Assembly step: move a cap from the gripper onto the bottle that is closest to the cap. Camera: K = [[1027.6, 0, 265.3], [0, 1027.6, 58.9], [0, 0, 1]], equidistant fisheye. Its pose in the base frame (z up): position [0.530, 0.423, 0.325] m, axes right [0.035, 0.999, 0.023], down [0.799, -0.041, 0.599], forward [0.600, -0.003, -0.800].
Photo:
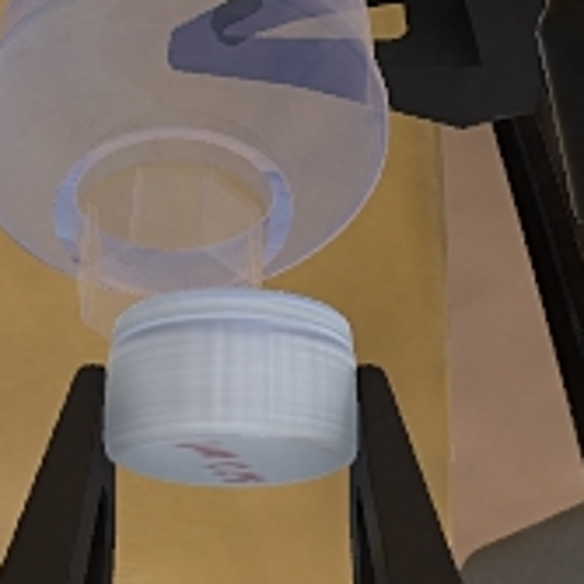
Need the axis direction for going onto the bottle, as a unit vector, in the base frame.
[0.00, 0.00, -1.00]
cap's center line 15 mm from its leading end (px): (231, 438)
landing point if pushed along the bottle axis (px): (232, 289)
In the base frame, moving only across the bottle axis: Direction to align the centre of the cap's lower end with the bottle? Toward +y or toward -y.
-y
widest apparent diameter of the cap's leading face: 238 px
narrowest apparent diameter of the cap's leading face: 82 px
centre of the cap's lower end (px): (232, 331)
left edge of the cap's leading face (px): (113, 327)
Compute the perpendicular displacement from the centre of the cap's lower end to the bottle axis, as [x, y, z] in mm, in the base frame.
[2.7, -9.2, 0.0]
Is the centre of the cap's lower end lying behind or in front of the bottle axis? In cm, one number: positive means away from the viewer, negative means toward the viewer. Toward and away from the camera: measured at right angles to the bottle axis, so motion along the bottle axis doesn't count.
-0.4
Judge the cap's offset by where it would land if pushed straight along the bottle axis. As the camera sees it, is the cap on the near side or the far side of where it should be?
the near side
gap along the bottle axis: 0.7 cm
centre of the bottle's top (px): (169, 304)
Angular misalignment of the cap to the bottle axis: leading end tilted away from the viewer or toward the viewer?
toward
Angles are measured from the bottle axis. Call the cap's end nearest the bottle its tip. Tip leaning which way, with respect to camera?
Toward the camera.
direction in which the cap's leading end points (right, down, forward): [0.00, -0.81, 0.58]
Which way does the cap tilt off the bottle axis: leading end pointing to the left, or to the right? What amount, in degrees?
0 deg
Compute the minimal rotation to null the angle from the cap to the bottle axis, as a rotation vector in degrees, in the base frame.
[-2, -18, 0]
